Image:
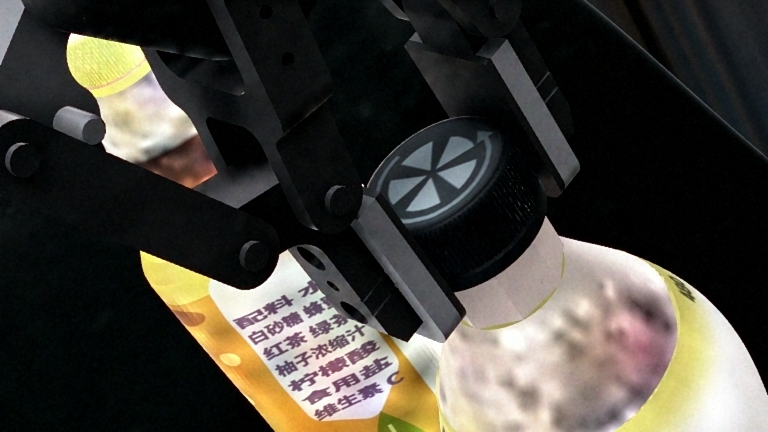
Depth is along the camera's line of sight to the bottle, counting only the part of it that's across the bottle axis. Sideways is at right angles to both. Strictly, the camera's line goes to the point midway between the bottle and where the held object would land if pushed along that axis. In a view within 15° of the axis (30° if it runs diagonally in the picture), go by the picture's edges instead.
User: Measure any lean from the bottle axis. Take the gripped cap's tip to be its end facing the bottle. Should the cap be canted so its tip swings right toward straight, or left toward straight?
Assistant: Left
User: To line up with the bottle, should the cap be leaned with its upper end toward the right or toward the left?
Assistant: Its upper end should be leaned toward the right.
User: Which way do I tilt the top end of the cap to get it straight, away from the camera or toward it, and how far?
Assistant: Toward the camera, 4.0 degrees
